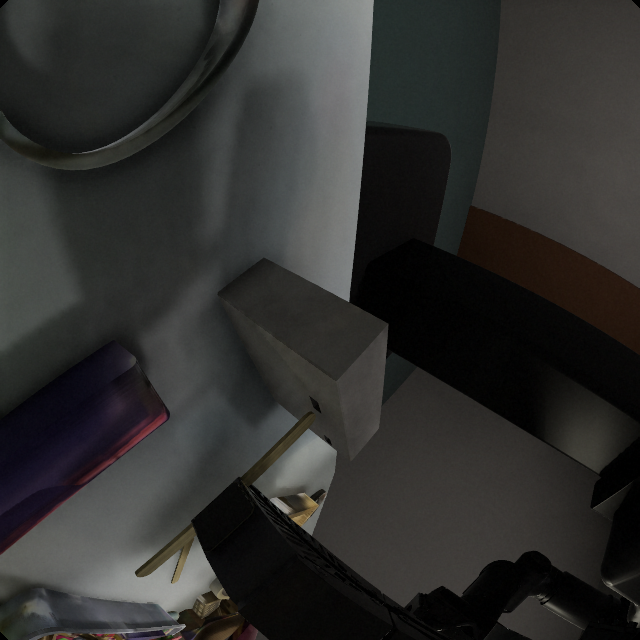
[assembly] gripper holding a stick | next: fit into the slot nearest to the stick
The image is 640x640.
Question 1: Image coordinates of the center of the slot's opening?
[315, 405]
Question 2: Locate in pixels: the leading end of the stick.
[314, 413]
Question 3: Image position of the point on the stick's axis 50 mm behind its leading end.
[230, 496]
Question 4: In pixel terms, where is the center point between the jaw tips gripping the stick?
[223, 503]
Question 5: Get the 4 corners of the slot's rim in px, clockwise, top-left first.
[309, 395], [317, 402], [321, 414], [313, 407]
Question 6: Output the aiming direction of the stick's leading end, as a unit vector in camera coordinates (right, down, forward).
[0.67, -0.62, 0.41]
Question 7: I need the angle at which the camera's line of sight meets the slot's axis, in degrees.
77 degrees
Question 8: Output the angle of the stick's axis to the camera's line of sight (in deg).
79 degrees
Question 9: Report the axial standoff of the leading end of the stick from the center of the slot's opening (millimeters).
4 mm
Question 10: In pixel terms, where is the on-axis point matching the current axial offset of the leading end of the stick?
[308, 412]
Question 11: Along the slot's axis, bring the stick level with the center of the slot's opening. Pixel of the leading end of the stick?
[321, 406]
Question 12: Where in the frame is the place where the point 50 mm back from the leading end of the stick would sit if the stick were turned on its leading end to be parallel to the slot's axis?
[230, 497]
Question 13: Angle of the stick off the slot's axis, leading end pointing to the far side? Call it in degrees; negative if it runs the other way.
0
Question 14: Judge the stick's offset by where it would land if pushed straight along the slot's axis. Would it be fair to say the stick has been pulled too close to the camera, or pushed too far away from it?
pulled
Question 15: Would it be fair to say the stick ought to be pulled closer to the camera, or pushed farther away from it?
pushed
